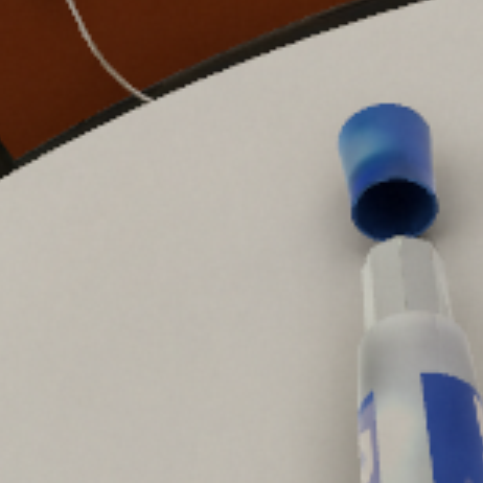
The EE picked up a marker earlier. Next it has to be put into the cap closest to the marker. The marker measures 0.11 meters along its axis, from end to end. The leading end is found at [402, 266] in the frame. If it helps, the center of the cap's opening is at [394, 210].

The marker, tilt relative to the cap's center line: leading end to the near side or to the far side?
far side
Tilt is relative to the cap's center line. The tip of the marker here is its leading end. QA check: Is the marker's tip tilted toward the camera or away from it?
The tip is tilted 2° away from the camera.
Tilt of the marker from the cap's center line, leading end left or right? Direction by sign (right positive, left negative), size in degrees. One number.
+1
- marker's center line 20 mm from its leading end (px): [413, 356]
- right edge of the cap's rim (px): [434, 205]
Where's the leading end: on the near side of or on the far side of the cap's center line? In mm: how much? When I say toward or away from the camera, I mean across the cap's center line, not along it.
4 mm to the near side
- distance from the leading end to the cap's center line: 4 mm
